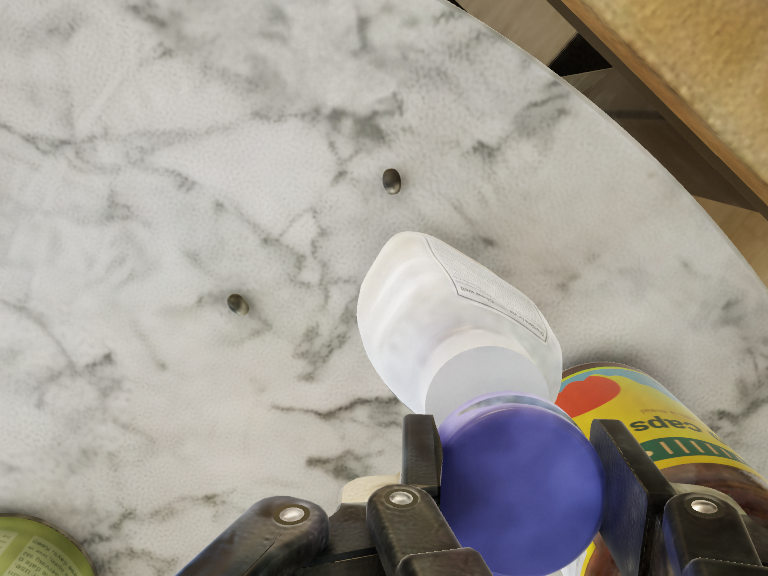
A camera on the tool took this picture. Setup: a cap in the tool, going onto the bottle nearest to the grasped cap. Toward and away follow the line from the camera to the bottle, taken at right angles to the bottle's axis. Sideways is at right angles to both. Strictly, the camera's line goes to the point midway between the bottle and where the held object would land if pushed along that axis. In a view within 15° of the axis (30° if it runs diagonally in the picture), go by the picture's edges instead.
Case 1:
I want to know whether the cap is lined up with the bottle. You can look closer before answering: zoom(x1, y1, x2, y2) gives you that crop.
zoom(300, 216, 660, 576)
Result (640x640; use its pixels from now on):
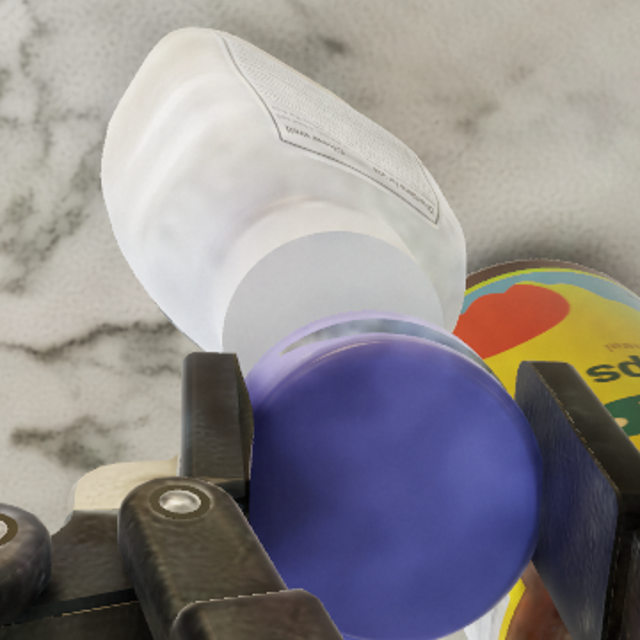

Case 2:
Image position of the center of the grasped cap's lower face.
[369, 455]

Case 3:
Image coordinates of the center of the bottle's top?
[333, 338]

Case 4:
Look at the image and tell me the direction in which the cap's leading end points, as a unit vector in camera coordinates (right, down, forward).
[0.01, -0.12, 0.99]

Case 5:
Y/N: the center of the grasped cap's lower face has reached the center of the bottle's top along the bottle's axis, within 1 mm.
No

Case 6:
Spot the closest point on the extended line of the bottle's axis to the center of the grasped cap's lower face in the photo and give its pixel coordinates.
[373, 432]

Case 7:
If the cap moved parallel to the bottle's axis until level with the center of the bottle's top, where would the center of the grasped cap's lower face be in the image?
[330, 357]

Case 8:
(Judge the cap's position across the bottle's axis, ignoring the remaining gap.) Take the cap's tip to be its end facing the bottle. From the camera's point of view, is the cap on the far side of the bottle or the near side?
The far side

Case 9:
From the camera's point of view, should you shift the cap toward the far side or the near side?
The near side

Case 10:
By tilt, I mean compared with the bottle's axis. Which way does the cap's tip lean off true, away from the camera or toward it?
Away

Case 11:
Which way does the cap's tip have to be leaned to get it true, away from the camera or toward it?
Toward

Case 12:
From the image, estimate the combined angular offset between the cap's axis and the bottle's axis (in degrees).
7°
